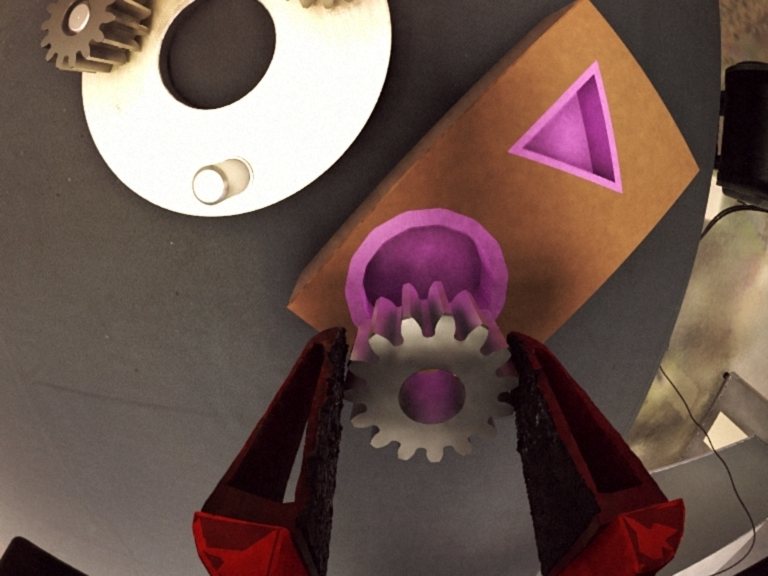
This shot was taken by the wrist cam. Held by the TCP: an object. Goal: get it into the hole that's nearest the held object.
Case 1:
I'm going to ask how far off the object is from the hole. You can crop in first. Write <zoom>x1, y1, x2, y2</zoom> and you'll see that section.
<zoom>280, 110, 610, 440</zoom>
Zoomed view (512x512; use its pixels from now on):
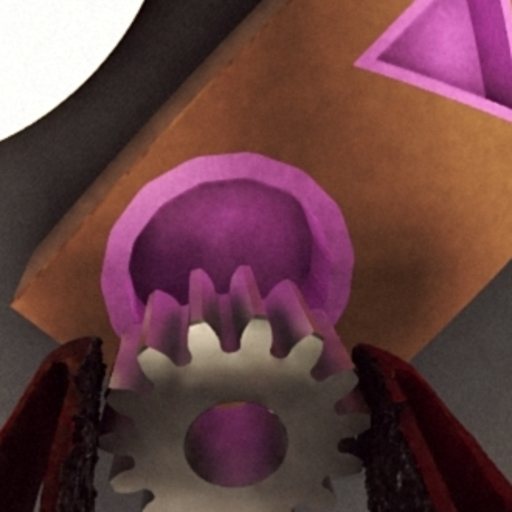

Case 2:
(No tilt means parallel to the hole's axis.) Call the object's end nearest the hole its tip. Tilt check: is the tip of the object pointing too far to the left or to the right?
right

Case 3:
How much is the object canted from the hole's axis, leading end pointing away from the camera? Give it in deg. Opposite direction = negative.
7

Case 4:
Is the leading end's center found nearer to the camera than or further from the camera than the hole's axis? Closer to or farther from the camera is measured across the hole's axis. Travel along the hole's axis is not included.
further

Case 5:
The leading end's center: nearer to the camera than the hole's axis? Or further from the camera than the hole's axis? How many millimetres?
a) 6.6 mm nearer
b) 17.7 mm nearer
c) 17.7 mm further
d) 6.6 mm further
d

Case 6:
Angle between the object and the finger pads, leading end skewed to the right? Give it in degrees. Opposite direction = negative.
1

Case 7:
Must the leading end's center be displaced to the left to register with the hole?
no

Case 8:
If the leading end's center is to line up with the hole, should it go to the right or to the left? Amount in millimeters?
6.5 mm right

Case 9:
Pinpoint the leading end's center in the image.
(227, 372)

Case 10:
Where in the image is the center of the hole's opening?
(231, 280)

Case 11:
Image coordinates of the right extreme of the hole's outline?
(329, 247)

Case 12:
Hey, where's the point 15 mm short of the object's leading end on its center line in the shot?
(232, 412)

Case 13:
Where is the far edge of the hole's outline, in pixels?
(257, 364)

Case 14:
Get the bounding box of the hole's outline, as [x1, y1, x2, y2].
[125, 178, 331, 369]

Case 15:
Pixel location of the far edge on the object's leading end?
(256, 460)

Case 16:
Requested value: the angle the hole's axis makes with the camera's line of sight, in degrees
25

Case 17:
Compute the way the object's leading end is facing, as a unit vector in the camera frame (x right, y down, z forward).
[0.05, -0.29, 0.96]

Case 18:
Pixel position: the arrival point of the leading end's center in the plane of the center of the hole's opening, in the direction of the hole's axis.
(212, 315)

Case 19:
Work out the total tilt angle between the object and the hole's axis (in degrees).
8

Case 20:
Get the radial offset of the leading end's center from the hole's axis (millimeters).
9.3
